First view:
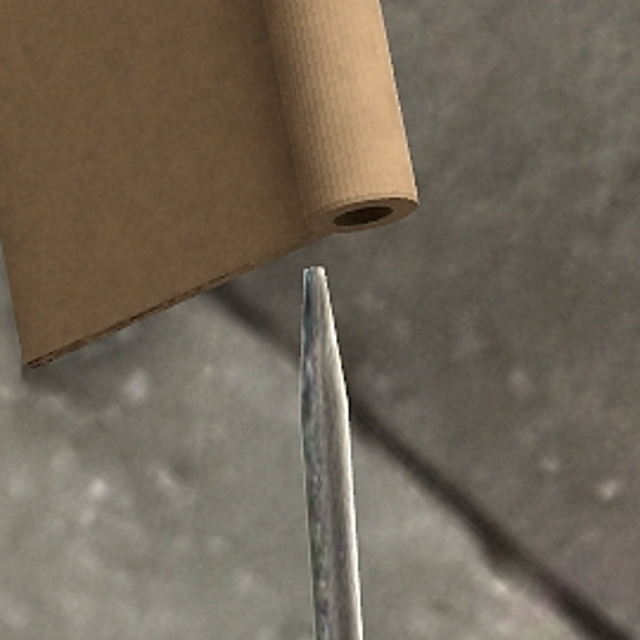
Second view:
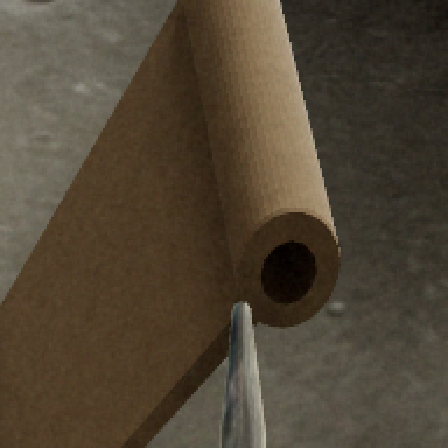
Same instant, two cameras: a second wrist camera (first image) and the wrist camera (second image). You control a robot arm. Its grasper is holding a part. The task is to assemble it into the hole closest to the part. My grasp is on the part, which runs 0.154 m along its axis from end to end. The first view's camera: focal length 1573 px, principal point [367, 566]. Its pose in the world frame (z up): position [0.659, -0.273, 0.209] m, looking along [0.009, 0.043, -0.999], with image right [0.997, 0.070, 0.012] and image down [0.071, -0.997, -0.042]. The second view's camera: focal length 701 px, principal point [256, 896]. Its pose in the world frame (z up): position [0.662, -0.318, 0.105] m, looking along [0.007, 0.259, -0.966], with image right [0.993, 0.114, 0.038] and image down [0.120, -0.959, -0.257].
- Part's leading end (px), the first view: [314, 268]
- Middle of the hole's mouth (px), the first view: [362, 216]
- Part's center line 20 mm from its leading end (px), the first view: [327, 458]
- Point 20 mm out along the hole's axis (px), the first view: [399, 404]
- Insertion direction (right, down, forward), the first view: [-0.19, -0.98, 0.04]
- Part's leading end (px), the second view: [241, 309]
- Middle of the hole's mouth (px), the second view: [288, 274]
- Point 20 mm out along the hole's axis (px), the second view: [318, 413]
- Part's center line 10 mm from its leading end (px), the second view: [242, 399]
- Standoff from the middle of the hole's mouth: 4.4 mm
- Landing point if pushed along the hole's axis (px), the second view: [236, 280]
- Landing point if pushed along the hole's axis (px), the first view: [306, 227]
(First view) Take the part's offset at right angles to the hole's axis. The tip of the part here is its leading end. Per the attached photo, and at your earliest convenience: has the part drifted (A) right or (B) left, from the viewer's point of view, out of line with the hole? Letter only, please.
B
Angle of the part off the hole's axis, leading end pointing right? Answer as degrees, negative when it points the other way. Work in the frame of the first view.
7
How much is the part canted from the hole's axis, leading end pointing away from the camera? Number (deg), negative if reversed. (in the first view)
-15
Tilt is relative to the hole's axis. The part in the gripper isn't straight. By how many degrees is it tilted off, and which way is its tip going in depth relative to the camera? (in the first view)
15°, tip toward the camera
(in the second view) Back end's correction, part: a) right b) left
a
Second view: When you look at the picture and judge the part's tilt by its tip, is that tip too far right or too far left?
The tip is too far right.
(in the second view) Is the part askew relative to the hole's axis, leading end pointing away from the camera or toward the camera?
Toward
